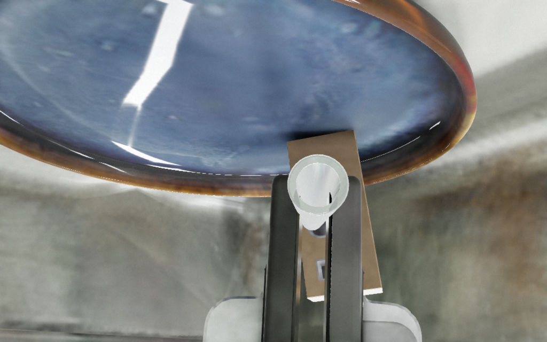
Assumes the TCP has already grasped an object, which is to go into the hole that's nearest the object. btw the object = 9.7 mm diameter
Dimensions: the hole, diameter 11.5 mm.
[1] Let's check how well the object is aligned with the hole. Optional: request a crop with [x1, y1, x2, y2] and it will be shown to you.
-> [260, 160, 360, 260]
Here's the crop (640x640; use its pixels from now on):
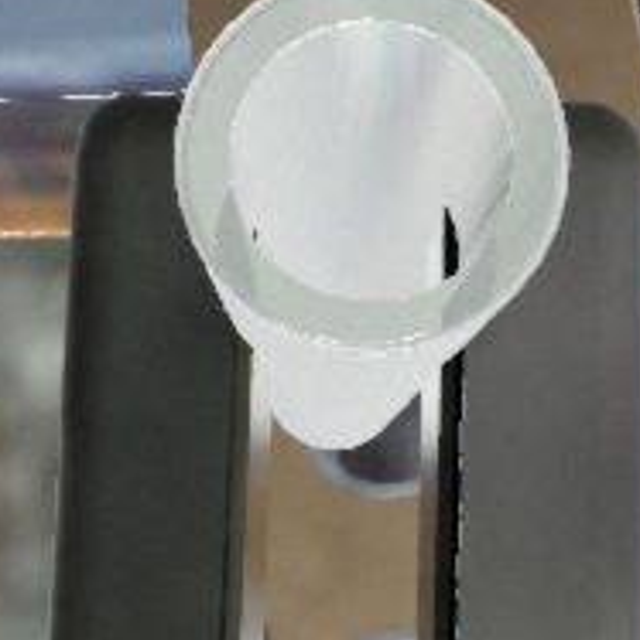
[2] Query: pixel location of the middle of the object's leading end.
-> [333, 380]
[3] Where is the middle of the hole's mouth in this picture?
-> [387, 406]
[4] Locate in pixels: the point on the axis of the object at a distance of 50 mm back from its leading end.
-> [338, 350]
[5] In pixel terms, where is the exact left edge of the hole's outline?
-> [309, 410]
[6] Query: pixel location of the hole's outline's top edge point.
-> [385, 330]
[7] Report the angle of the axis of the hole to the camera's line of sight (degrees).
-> 14°
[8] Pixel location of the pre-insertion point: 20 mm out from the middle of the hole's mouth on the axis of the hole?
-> [352, 344]
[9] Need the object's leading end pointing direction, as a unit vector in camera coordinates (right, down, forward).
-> [0.07, 0.12, 0.99]
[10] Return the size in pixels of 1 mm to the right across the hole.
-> 13.6
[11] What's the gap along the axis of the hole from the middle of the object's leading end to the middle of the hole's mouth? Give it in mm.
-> Unclear when looking along the axis: probably 0 to 19 mm. A side view would settle it.
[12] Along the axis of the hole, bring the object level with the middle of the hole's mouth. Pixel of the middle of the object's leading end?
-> [348, 405]
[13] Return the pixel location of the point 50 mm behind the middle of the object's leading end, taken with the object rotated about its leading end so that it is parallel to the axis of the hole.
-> [218, 192]
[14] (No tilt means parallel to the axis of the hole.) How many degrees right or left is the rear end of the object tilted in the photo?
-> 8° right.
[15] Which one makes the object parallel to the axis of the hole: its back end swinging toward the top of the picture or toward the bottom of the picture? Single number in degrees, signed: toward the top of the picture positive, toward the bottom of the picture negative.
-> 11
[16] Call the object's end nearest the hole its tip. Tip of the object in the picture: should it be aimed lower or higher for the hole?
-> lower
